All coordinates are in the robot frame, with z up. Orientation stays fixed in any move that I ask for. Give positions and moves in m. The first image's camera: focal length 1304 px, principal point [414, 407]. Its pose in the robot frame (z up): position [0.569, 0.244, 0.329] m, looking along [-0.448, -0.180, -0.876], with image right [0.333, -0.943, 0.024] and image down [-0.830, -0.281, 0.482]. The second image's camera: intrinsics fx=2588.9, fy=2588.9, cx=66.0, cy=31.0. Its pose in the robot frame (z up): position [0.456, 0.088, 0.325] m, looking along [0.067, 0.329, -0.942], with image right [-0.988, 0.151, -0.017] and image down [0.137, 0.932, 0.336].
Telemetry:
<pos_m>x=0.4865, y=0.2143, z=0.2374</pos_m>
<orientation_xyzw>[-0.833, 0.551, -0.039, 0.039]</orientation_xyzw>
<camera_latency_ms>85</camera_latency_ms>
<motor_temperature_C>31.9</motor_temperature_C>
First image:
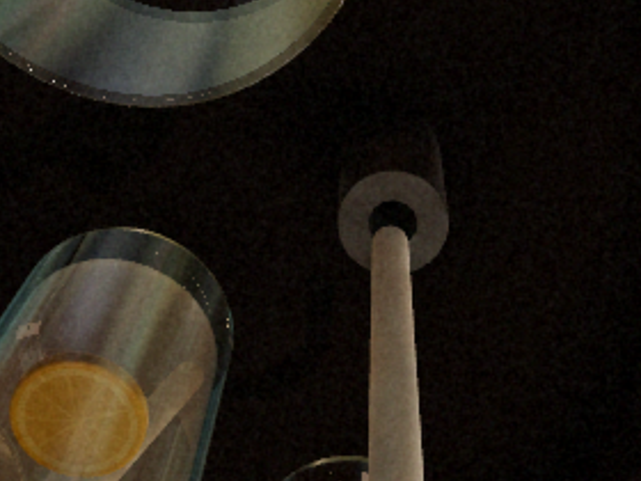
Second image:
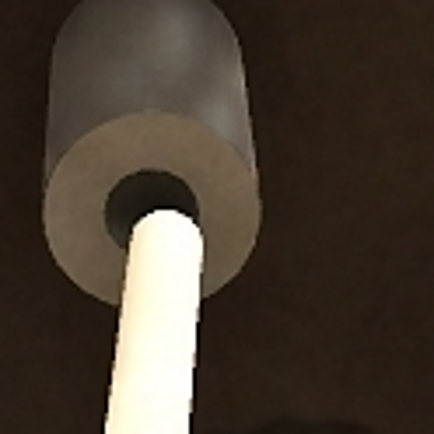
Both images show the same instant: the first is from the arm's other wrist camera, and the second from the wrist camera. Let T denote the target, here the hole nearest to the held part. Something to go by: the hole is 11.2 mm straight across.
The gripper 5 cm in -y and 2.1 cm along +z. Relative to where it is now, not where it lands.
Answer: x=0.0000, y=-0.0500, z=0.0210
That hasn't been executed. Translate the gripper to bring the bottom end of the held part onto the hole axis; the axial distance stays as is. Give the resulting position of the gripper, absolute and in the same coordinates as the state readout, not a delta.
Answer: x=0.4881, y=0.2141, z=0.2374
